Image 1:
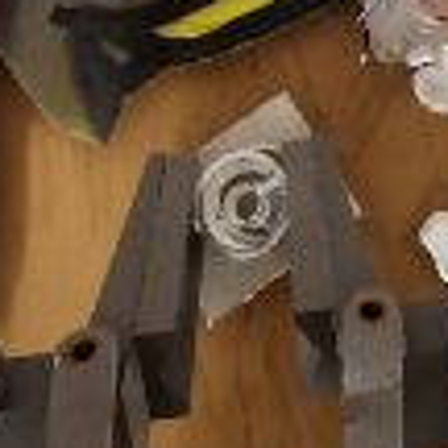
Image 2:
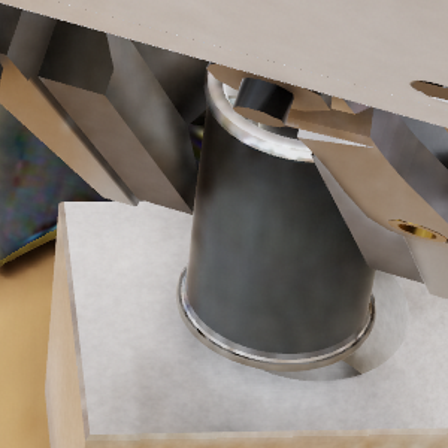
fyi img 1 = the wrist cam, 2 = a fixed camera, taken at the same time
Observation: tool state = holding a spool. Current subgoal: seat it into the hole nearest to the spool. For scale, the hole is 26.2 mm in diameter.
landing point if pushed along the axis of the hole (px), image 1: x=249, y=207
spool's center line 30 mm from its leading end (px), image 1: x=243, y=203
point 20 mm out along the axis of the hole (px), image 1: x=257, y=191
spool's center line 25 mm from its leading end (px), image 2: x=299, y=145
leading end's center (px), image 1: x=249, y=207
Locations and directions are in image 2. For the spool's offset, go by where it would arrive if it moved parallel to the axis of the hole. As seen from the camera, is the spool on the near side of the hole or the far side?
near
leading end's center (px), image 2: x=275, y=303
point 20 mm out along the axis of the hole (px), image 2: x=326, y=188
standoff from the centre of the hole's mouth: 2.6 mm
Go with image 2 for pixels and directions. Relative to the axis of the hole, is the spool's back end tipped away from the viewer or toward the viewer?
away
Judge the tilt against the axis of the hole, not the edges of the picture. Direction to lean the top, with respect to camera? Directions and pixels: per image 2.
Toward the camera.
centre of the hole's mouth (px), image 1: x=259, y=191
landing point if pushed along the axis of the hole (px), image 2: x=273, y=318
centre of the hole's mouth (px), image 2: x=306, y=306
